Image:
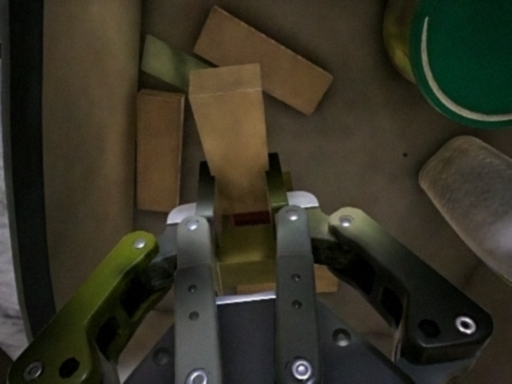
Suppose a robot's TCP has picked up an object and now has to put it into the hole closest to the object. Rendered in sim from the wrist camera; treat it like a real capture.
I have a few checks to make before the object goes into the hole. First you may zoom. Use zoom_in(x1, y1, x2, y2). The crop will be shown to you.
zoom_in(120, 40, 360, 280)
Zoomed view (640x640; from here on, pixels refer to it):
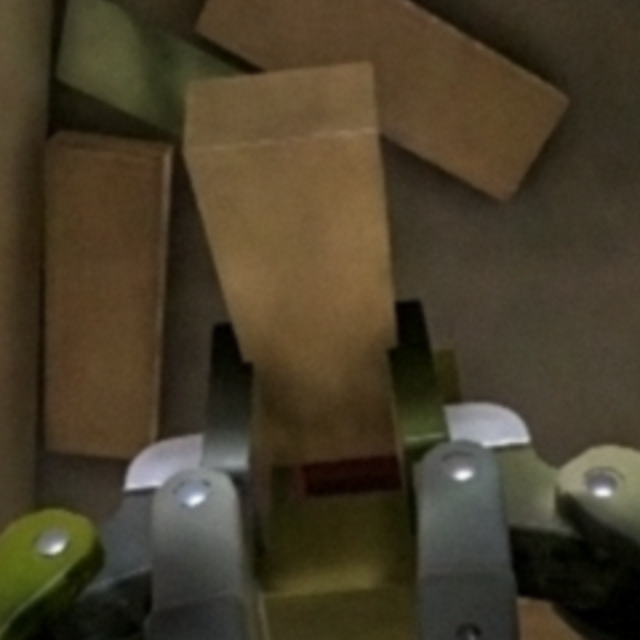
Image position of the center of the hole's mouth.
(361,455)
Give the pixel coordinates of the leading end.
(338,429)
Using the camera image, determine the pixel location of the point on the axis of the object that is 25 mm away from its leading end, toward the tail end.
(323,346)
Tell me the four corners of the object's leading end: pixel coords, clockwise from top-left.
(272,404), (400,391), (407,454), (273,467)
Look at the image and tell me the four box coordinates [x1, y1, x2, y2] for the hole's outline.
[292, 414, 433, 497]
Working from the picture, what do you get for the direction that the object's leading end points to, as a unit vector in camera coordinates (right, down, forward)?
[0.08, 0.58, 0.81]
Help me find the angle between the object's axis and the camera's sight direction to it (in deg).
35°
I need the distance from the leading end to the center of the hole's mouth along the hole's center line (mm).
1.9 mm
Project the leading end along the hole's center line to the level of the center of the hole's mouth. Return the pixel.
(339,433)
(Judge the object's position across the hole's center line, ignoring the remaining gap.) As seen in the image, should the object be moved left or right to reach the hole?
Right
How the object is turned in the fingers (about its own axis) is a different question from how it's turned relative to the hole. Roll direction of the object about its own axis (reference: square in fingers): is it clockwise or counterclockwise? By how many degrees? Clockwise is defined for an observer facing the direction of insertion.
Clockwise, 1°
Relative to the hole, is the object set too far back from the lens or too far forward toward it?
Too far back from the lens, 5.2 mm.
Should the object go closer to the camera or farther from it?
Closer
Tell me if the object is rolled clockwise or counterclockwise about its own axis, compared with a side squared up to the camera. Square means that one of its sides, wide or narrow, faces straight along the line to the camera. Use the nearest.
Clockwise
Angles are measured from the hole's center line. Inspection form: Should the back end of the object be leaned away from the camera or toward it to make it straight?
The back end should be leaned 7° toward the camera.
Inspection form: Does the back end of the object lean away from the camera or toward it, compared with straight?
The back end leans 7° away from the camera.
